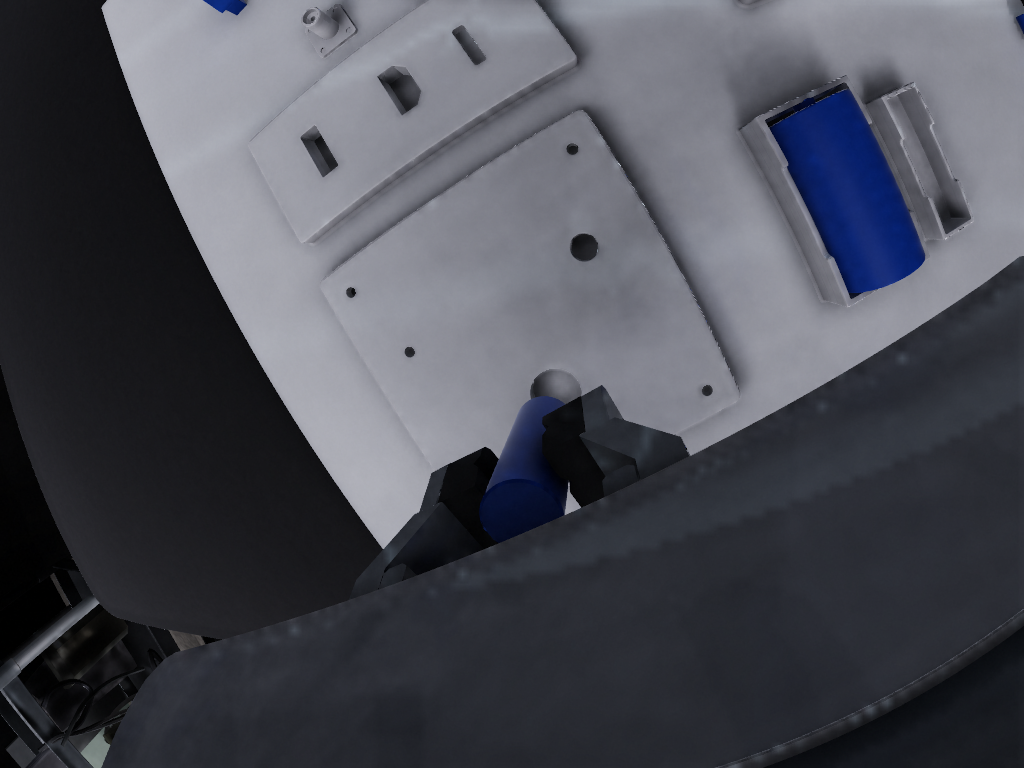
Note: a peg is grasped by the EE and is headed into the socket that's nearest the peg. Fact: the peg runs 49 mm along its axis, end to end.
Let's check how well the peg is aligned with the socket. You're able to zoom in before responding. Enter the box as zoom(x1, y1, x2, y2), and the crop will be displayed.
zoom(450, 310, 700, 560)
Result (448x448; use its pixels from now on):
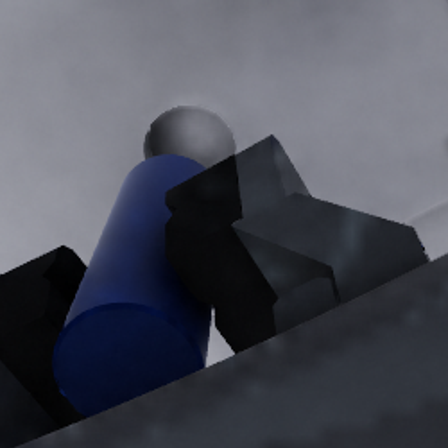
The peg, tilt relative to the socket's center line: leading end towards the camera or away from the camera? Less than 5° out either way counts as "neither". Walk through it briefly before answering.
If it were straight, the peg would be seen about 21° from end-on
It's seen about 22° from end-on
Its tail end leans 22 - 21 = 1° away from the camera, so its leading end points towards the camera
So: neither
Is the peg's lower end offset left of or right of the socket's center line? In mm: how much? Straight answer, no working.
0.7 mm left
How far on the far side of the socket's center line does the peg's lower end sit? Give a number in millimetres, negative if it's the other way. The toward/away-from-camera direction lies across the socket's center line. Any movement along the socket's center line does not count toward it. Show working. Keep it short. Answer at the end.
Leading end at (171, 203), socket at (189, 150)
Gap along the axis ≈ 33.8 mm
Pushed straight in, it lands at (188, 141)
Its miss has a component of 8.1 px towards the camera
Scale that way ≈ 5.1 px/mm
Offset = 8.1 / 5.1 = 1.6 mm
So: -1.6
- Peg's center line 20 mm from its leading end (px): (157, 257)
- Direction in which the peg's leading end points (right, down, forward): [0.15, -0.29, 0.95]
